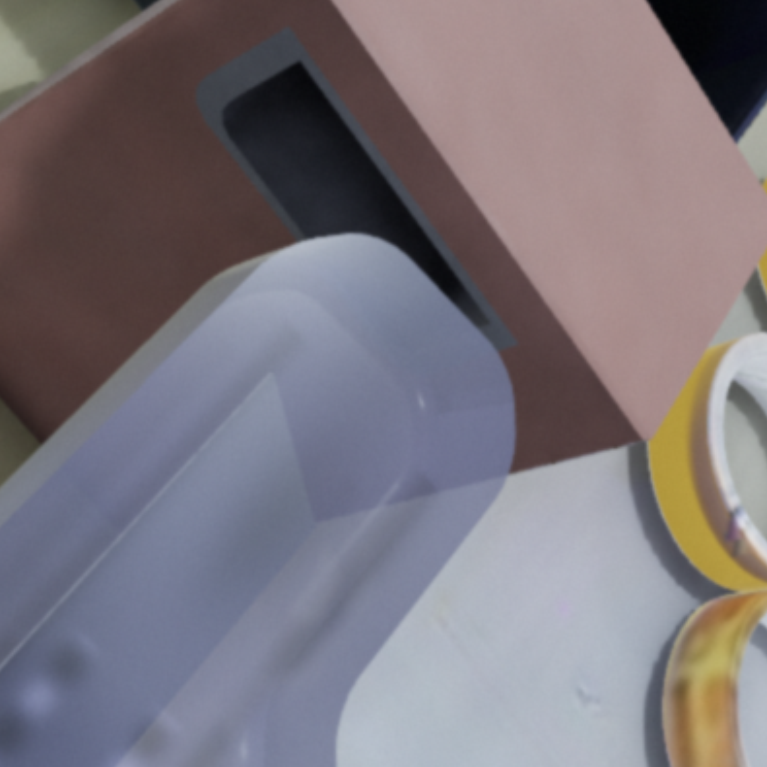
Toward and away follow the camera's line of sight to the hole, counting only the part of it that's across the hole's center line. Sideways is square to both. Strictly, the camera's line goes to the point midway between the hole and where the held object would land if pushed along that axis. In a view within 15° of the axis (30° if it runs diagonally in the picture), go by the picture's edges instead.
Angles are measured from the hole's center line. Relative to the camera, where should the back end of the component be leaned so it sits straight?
Toward the camera
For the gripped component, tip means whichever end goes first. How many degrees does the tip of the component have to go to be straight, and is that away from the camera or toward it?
13°, away from the camera
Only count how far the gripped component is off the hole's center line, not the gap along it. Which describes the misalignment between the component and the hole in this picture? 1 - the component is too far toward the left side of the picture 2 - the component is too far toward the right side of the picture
2
